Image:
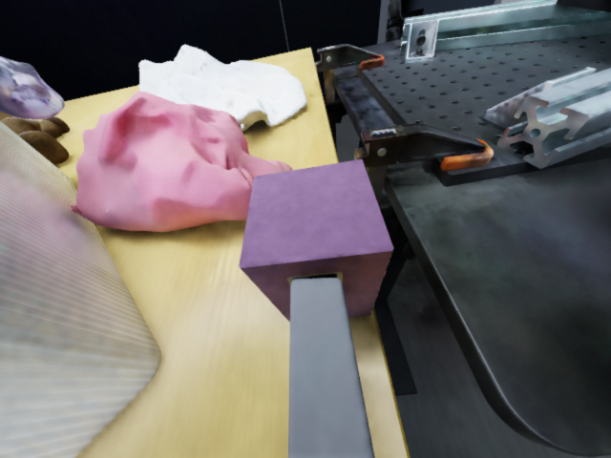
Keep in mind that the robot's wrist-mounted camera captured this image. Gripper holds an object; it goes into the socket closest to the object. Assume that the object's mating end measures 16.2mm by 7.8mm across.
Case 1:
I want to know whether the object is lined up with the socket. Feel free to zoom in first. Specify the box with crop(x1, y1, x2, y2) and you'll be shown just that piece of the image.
crop(140, 128, 470, 458)
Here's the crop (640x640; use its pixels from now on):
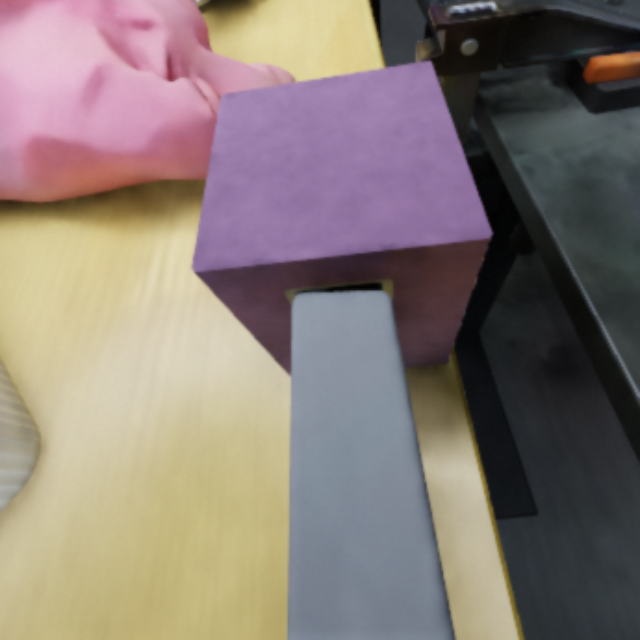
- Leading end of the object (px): (340, 300)
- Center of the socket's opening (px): (340, 295)
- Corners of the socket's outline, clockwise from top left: (294, 291), (382, 281), (383, 299), (302, 307)
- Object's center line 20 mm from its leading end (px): (350, 429)
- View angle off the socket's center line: 67 deg
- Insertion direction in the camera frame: [-0.04, -0.79, 0.61]
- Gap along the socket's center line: 5.6 mm
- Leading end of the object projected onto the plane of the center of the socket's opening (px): (338, 270)
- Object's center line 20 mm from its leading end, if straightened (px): (350, 434)

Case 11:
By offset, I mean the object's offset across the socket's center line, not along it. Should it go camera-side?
No.

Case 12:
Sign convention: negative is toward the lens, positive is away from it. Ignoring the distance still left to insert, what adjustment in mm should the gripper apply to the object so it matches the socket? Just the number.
11.2

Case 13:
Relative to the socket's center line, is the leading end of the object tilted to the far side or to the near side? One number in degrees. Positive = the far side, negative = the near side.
10

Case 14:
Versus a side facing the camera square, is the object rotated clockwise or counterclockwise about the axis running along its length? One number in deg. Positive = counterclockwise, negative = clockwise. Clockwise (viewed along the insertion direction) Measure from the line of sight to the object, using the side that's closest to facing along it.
3
